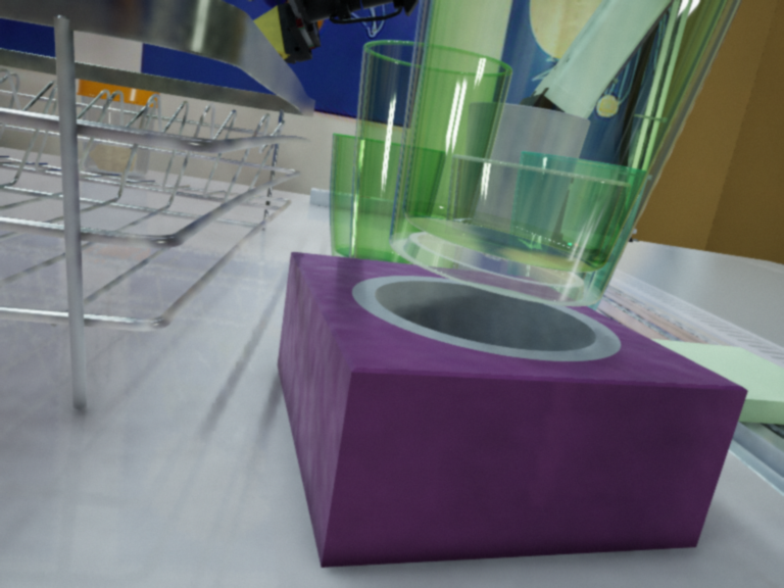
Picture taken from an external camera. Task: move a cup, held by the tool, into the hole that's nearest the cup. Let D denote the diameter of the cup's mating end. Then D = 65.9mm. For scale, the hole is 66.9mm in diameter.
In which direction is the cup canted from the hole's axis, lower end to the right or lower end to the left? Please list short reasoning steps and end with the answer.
Lower end at [491, 269]
50 mm back along its center line: [545, 86]
If it were straight, that would be at [530, 84]
The difference has a component of 15.4 px to the right
At about 3.91 px/mm, that's 15.4 / 3.91 = 3.9 mm
Its top leans asin(3.9 / 50) = 4° that way, so its lower end points to the left
So: left
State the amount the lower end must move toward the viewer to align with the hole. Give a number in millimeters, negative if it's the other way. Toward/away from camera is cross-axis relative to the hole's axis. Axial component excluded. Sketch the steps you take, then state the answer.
Lower end at [491, 269], hole at [483, 310]
Gap along the axis ≈ 14.8 mm
Pushed straight in, it lands at [481, 319]
Its miss has a component of 8.8 px toward the viewer
Scale that way ≈ 0.83 px/mm
Offset = 8.8 / 0.83 = 10.6 mm
So: -10.6
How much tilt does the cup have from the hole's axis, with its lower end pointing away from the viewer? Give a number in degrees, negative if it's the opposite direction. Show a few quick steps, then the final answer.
If it were straight, the cup would be seen about 80° from end-on
It's seen about 79° from end-on
Its top leans 80 - 79 = 1° toward the viewer, so its lower end points away from the viewer
So: 1
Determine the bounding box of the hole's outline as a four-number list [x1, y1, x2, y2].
[374, 281, 595, 350]
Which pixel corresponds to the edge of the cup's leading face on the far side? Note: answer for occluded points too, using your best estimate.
[495, 252]
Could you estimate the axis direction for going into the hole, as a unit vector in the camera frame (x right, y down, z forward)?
[-0.16, 0.96, 0.24]
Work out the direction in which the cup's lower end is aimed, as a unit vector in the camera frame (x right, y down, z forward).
[-0.23, 0.94, 0.27]
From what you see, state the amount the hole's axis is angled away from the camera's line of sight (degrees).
76°
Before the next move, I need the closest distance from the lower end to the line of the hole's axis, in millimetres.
10.6 mm
